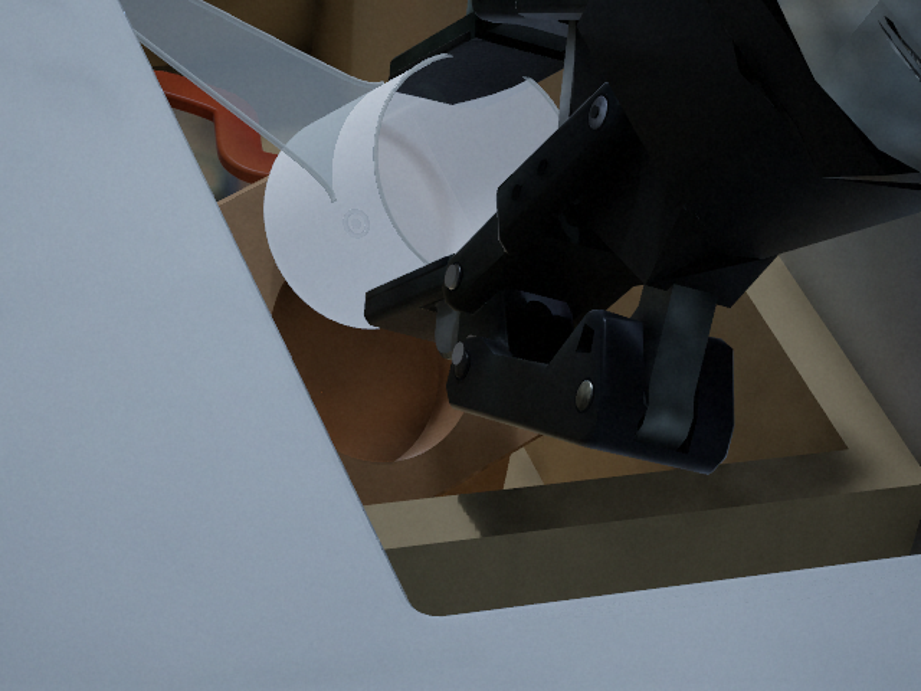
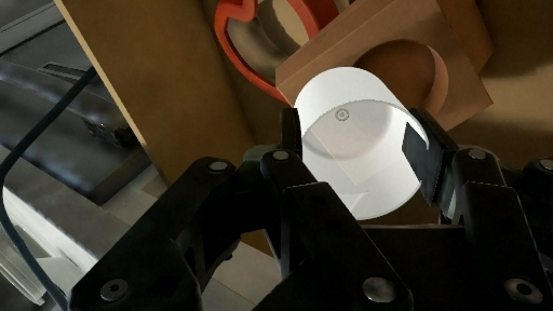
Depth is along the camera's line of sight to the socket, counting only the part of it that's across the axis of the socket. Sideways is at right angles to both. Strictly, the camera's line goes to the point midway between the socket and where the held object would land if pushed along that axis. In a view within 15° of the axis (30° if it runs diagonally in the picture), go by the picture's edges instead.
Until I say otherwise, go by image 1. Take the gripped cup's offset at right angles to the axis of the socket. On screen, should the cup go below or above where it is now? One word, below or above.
below
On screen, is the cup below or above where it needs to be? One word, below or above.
above
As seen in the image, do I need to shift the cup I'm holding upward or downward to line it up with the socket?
downward
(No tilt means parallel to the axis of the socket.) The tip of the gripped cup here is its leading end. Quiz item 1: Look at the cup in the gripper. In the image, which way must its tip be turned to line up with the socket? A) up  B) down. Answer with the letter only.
B
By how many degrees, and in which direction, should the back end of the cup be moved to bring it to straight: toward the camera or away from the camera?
3°, toward the camera
